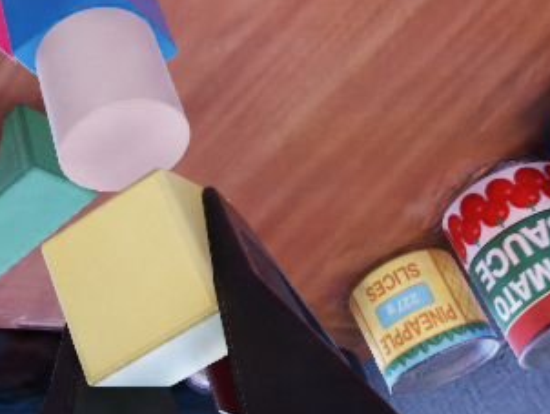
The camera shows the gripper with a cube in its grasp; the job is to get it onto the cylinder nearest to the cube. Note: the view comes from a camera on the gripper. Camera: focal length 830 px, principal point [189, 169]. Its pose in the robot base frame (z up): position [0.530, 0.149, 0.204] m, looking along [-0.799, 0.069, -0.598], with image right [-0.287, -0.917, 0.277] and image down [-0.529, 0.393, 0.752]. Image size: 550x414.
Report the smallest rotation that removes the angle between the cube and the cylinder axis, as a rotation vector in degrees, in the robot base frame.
[-3, 12, 0]

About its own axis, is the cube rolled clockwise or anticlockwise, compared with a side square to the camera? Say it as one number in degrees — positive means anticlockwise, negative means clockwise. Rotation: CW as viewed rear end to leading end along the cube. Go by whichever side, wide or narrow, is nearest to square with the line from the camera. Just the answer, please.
23

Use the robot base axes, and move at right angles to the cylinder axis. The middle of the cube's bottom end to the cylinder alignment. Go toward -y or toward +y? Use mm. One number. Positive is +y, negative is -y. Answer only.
-1.3

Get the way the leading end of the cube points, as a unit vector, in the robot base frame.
[0.21, 0.06, -0.98]

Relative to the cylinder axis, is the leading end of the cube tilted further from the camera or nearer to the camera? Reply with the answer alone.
Nearer

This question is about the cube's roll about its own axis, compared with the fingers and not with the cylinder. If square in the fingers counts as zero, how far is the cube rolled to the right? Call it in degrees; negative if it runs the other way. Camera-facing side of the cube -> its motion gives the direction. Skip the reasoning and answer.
1

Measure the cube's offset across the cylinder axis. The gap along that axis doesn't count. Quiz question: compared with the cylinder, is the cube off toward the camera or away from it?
Toward it

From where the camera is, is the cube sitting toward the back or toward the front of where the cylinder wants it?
front

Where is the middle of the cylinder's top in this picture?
[126, 149]

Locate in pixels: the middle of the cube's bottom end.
[139, 219]

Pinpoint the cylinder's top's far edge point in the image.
[137, 187]

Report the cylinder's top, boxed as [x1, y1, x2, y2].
[59, 100, 190, 192]

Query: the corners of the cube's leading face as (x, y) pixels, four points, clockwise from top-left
[35, 244], [158, 162], [231, 197], [122, 265]

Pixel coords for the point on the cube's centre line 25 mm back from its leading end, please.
[188, 335]

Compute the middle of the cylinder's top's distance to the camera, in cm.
17.7 cm

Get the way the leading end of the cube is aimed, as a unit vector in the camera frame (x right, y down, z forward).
[-0.39, -0.82, 0.42]

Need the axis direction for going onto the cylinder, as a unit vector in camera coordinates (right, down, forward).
[-0.28, -0.75, 0.60]

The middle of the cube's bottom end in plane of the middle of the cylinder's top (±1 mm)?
No

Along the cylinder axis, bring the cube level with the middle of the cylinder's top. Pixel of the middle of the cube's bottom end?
[116, 145]
